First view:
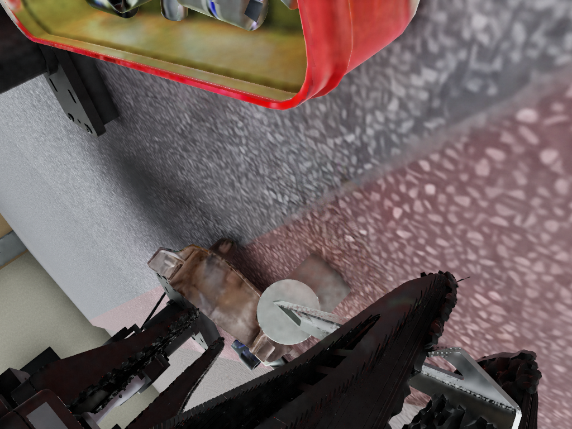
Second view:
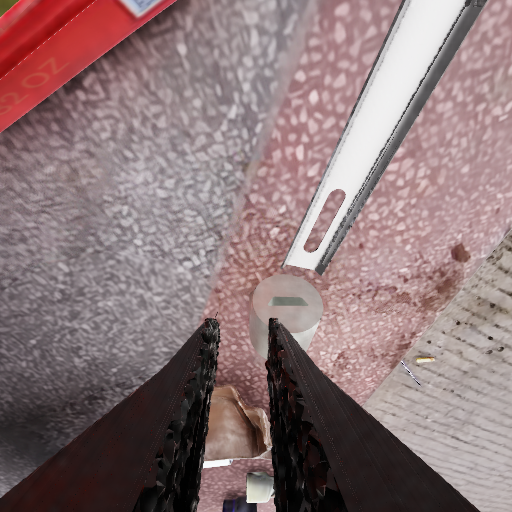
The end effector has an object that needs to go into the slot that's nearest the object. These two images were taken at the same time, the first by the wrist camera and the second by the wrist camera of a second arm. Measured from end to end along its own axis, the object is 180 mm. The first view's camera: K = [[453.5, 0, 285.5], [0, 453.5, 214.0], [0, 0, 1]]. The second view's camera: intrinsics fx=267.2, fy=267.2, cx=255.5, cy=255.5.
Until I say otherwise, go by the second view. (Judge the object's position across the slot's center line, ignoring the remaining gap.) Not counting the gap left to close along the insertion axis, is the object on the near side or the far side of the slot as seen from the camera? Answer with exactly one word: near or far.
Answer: far
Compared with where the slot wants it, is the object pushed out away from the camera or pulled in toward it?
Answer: Pushed out
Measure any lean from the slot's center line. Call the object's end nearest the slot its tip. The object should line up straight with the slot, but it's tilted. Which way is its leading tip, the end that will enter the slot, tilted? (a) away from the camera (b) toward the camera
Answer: b
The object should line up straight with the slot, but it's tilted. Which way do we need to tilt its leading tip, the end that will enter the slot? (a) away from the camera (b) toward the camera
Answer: a
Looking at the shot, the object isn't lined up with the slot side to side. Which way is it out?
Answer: Right
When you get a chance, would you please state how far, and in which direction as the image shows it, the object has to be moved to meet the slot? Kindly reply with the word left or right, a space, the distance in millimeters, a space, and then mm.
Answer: left 2.4 mm
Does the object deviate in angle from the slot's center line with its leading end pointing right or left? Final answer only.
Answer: left
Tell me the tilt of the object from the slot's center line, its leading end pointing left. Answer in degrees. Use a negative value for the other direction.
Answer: 10
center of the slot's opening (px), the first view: [288, 311]
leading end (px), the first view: [290, 313]
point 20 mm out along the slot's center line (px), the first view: [286, 310]
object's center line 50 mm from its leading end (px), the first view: [310, 321]
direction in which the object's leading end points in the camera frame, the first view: [-0.17, 0.14, 0.97]
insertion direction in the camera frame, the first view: [0.06, 0.22, 0.97]
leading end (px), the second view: [300, 269]
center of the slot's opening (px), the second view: [287, 301]
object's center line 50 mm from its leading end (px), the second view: [351, 172]
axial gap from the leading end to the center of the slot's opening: 26.2 mm
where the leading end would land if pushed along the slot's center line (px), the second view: [292, 300]
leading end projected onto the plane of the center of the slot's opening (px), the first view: [292, 313]
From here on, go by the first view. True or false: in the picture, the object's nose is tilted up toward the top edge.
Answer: True
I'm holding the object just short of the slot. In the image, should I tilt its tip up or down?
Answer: Down
